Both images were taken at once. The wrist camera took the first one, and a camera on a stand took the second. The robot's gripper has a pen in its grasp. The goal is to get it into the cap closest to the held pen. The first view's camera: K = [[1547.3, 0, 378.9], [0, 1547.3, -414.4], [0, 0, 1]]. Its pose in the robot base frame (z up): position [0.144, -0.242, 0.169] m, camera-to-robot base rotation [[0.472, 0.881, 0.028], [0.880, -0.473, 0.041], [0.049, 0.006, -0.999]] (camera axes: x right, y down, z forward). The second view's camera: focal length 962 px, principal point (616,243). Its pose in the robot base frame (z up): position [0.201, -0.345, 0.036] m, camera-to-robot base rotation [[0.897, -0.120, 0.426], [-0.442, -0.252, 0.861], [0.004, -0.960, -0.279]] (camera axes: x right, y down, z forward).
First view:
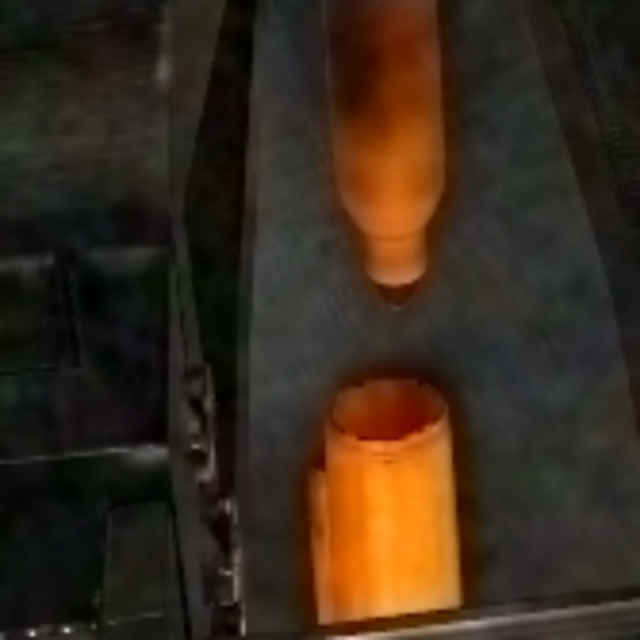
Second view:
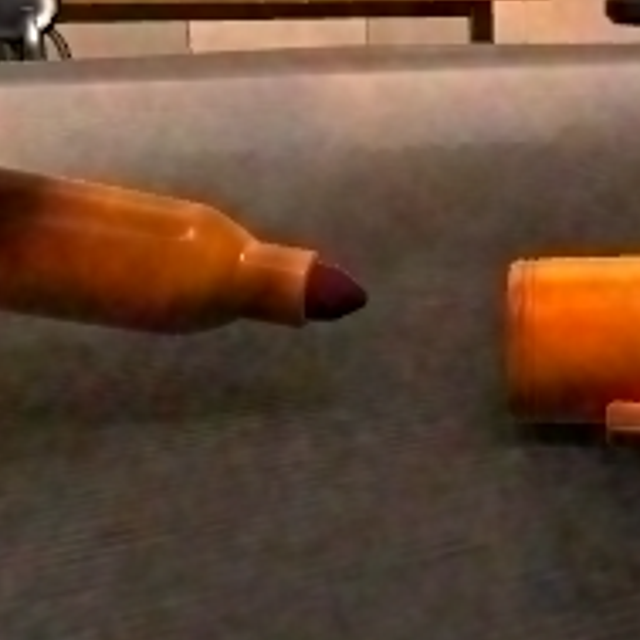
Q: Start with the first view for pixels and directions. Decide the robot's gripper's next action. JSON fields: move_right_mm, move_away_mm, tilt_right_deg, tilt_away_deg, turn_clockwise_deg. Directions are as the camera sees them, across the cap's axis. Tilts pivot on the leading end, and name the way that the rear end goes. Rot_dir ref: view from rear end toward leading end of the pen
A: {"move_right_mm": -2.0, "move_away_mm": 2.9, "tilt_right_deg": 0, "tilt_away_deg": 11, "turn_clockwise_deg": 0}
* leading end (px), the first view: (398,307)
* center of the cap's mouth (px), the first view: (386,408)
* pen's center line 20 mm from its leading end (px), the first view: (387,131)
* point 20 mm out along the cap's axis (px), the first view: (374,219)
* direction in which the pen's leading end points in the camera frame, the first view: [0.06, 0.98, 0.19]
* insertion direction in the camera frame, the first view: [0.06, 1.00, 0.00]
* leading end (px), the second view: (367,300)
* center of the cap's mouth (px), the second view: (513,340)
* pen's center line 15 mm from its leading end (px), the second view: (182,269)
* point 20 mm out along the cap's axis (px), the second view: (266,343)
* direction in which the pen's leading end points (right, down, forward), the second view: [0.98, 0.17, 0.09]
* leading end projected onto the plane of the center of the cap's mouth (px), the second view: (513,298)
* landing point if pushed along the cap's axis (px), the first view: (405,422)
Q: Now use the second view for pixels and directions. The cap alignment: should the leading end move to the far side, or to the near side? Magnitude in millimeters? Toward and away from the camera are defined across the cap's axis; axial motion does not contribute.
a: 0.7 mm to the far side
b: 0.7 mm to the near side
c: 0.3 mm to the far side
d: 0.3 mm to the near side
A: b
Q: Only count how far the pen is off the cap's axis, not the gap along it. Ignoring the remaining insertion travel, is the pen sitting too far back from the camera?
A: Yes.
